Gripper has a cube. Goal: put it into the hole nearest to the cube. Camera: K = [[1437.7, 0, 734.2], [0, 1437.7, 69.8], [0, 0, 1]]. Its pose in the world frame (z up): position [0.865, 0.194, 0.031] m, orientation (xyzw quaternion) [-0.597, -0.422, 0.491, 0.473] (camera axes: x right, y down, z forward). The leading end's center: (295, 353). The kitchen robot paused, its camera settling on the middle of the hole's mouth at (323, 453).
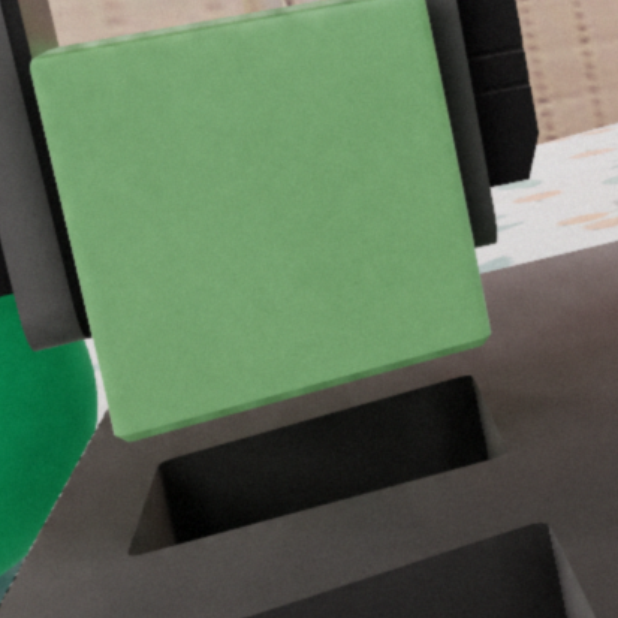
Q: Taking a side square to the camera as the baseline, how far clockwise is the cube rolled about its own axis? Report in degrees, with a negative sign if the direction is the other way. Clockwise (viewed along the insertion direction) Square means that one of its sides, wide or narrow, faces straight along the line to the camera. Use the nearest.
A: -4

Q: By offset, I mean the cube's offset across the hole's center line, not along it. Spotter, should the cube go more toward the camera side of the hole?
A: No

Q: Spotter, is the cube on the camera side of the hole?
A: Yes

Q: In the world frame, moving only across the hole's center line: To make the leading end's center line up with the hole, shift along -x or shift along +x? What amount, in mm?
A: -x, 2 mm

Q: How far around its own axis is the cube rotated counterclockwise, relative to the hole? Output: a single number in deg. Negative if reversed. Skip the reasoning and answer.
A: 6

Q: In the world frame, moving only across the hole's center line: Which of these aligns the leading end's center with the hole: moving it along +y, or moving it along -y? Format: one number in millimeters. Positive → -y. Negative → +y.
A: 0

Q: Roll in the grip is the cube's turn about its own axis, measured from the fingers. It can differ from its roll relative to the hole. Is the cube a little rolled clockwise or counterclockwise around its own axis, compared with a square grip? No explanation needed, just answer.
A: Counterclockwise

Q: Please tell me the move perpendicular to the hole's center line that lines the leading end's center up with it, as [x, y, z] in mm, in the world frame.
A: [-1.7, 0.4, 0.0]

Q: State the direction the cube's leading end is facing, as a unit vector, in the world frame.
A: [-0.04, -0.01, -1.00]

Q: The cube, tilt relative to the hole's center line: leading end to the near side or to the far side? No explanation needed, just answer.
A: Far side

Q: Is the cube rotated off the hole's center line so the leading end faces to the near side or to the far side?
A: Far side

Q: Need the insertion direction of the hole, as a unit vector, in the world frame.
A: [0.00, 0.00, -1.00]
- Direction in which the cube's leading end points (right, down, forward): [0.17, 0.98, 0.11]
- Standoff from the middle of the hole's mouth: 12 mm
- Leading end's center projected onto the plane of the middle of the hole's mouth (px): (318, 459)
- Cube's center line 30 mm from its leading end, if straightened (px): (239, 91)
